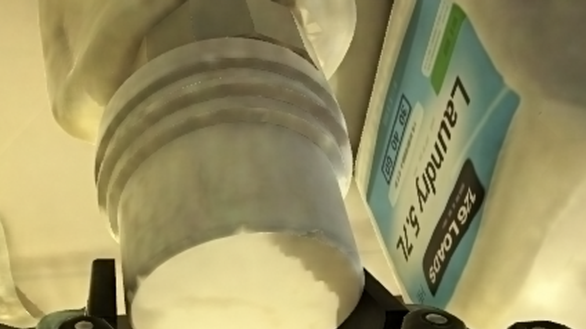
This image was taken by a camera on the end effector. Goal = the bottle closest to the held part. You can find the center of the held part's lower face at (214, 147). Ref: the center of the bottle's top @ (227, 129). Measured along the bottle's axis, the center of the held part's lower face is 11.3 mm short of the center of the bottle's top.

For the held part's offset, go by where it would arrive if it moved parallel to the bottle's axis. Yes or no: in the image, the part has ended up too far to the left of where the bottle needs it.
Yes
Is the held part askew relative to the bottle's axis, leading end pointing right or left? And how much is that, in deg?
1° right
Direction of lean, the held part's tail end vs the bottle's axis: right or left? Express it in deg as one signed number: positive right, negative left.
-1
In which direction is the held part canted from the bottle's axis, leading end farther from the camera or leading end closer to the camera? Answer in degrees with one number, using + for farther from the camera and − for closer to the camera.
0
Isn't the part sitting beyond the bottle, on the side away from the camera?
No
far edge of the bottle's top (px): (241, 198)
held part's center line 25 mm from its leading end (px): (223, 202)
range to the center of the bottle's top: 20.0 cm
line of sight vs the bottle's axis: 38°
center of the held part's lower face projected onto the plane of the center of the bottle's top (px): (209, 125)
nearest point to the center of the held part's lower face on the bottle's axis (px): (232, 151)
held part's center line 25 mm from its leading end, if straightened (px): (224, 202)
